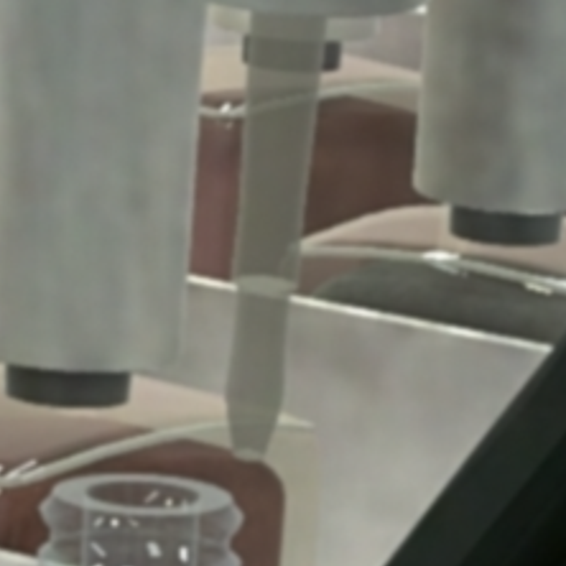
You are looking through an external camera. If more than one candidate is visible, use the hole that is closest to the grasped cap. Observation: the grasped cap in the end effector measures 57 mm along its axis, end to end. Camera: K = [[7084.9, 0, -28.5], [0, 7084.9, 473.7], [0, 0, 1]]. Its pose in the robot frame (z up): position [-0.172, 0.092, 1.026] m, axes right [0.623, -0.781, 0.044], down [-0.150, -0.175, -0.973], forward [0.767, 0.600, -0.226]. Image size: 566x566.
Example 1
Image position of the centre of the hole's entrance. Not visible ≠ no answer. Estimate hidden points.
(142, 494)
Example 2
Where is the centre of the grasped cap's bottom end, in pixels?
(248, 455)
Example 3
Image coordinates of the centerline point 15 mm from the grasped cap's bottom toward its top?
(272, 197)
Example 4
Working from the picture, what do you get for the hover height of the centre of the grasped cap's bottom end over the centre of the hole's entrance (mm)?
3.0
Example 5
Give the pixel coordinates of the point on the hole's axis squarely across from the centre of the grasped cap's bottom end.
(145, 443)
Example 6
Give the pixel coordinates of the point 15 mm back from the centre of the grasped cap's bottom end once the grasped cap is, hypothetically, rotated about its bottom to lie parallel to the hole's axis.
(262, 193)
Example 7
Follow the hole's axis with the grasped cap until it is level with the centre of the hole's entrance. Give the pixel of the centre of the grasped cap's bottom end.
(245, 506)
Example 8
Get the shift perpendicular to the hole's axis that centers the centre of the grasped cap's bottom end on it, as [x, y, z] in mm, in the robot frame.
[-2.1, 5.7, 0.0]
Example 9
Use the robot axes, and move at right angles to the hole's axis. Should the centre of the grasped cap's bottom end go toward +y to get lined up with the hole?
yes
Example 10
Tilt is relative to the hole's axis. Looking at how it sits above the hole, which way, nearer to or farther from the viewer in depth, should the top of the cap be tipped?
Away from the viewer
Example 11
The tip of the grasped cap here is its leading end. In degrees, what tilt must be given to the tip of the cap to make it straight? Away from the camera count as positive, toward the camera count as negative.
-3°
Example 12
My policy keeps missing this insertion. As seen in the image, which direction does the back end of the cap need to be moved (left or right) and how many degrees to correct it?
Left, 2 degrees
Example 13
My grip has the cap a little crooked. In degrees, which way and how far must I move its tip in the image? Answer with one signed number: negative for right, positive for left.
-2°
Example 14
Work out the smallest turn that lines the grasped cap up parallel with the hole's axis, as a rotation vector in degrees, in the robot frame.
[-3, 1, 0]
